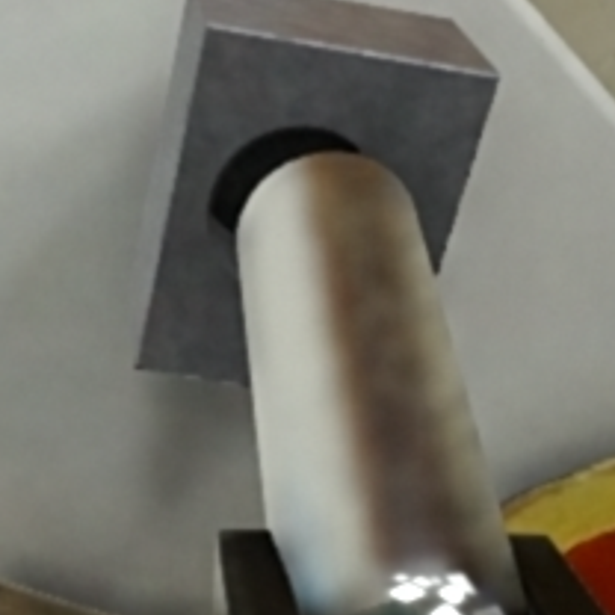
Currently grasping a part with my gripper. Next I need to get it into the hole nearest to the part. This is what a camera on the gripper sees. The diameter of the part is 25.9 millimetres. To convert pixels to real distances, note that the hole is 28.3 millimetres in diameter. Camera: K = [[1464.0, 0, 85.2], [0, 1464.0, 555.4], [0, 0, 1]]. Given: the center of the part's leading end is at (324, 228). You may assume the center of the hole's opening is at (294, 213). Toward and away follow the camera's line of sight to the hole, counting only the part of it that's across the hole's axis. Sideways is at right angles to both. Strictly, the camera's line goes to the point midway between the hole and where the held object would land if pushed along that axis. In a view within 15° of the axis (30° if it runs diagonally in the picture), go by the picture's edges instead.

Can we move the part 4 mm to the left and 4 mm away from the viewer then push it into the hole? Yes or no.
No. Swing the part's rear end 5 deg to the right and 9 deg toward the viewer, pivoting on its leading end. Then make that move, and push it straight in.

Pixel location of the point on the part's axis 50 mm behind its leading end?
(366, 441)

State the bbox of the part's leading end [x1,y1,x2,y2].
[237, 147, 413, 302]

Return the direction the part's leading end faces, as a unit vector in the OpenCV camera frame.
[0.02, -0.68, 0.73]

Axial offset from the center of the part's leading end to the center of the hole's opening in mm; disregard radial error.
21 mm

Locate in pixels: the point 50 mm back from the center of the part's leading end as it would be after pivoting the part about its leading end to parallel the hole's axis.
(381, 377)

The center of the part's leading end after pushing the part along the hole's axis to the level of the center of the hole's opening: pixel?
(307, 181)

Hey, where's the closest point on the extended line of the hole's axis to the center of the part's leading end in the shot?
(310, 261)
